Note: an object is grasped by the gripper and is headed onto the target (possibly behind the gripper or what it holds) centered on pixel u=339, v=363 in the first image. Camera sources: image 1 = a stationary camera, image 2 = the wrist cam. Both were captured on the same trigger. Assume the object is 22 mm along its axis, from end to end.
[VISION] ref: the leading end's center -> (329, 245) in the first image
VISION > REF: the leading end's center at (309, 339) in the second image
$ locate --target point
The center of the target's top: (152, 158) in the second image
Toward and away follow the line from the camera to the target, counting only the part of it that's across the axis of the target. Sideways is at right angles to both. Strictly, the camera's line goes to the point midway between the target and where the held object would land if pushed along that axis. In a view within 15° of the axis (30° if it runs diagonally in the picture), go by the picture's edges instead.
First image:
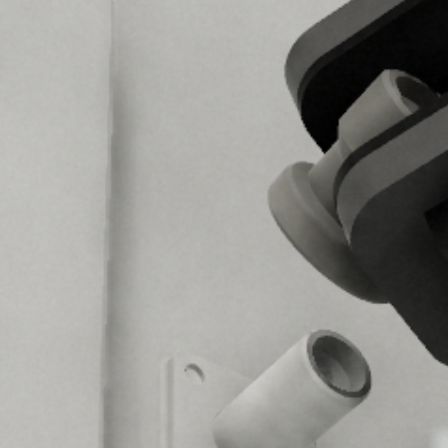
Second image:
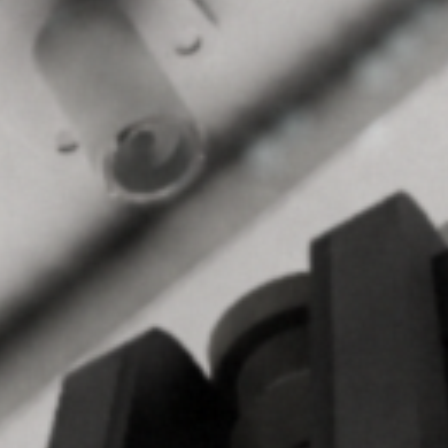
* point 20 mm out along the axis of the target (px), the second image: (261, 336)
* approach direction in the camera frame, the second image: [-0.40, -0.63, 0.67]
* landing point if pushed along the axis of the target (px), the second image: (238, 229)
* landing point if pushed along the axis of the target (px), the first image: (242, 327)

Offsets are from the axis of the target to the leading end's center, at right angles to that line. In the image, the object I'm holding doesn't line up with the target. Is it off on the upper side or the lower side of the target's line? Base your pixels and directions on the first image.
upper

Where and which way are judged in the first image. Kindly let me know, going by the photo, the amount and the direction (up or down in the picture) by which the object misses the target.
Up, 8.5 mm

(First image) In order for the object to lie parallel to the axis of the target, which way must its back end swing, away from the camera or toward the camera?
toward

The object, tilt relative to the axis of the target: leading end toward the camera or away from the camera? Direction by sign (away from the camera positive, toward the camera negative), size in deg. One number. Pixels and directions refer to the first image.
-15

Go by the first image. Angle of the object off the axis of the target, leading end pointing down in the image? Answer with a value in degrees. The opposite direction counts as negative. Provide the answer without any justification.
+3

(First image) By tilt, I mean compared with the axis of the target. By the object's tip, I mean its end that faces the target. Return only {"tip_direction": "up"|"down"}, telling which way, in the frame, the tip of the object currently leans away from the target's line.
{"tip_direction": "down"}

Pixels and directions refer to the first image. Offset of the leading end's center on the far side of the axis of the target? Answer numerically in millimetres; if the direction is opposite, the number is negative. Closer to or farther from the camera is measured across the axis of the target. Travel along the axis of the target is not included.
-7.2

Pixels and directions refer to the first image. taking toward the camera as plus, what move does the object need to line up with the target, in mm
-7.2 mm

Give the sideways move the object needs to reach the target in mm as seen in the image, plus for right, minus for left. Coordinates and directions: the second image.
-2.6 mm

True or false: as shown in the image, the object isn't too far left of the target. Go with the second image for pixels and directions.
True
